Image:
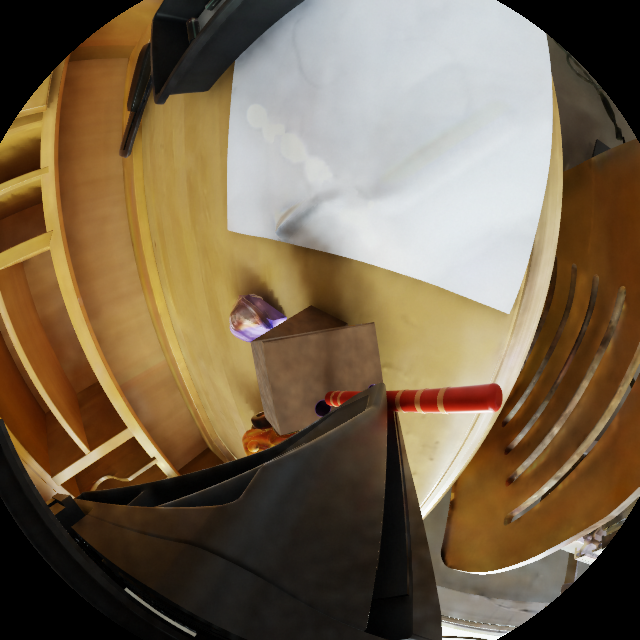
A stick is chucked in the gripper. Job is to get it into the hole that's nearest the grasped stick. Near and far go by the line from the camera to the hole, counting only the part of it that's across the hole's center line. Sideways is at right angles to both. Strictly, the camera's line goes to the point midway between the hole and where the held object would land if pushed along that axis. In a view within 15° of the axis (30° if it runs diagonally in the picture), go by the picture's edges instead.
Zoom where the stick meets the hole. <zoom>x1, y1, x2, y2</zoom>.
<zoom>270, 340, 370, 440</zoom>
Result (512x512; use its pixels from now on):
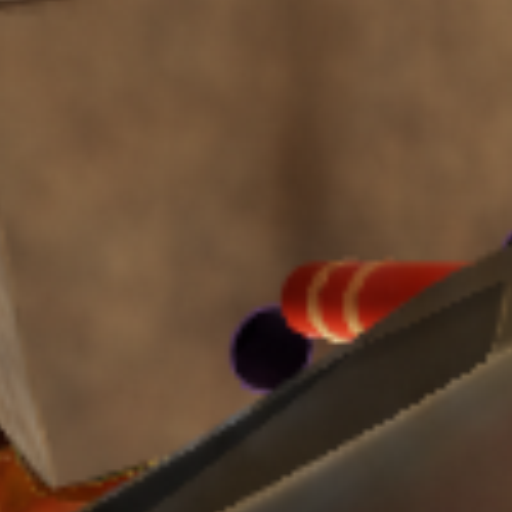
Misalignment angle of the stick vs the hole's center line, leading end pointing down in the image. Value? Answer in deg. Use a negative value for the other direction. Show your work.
Leading end at [307, 298]
10 mm back along its center line: [360, 301]
If it were straight, that would be at [358, 319]
The difference has a component of 16.4 px up in the image
At about 11.06 px/mm, that's 16.4 / 11.06 = 1.5 mm
Its rear end leans asin(1.5 / 10) = 9° that way, so its leading end points down in the image
Final answer: 9
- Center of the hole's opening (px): [271, 349]
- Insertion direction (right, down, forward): [-0.42, 0.09, 0.90]
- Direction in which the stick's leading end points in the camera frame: [-0.43, 0.24, 0.87]
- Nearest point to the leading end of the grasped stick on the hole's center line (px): [282, 355]
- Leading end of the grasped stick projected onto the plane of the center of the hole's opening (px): [296, 294]
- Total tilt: 9°
